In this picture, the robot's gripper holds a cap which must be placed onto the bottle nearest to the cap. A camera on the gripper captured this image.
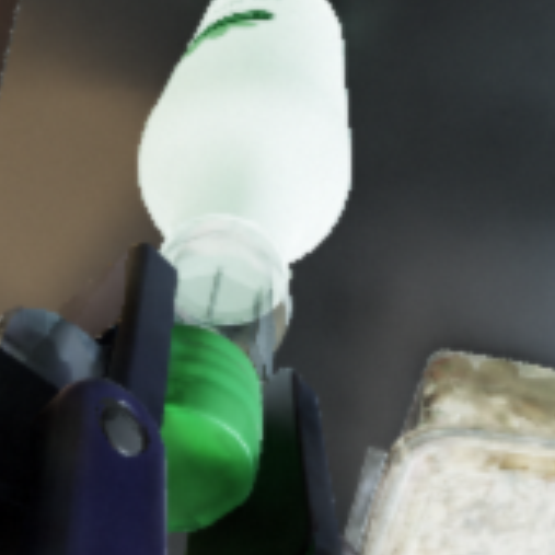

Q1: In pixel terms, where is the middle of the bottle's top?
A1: (202, 371)

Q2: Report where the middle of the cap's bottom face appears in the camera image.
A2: (175, 387)

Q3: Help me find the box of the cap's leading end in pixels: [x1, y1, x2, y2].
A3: [90, 318, 260, 447]

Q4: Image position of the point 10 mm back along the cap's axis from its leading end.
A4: (168, 434)

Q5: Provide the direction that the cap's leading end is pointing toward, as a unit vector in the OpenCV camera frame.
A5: [0.01, -0.56, 0.83]

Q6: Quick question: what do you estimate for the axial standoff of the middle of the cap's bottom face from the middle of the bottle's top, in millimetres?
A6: 4.1 mm

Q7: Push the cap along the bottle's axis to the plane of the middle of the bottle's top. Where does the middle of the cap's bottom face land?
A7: (179, 369)

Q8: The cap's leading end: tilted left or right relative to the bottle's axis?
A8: Left

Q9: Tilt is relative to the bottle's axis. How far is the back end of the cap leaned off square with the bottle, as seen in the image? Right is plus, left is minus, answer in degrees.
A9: 4°
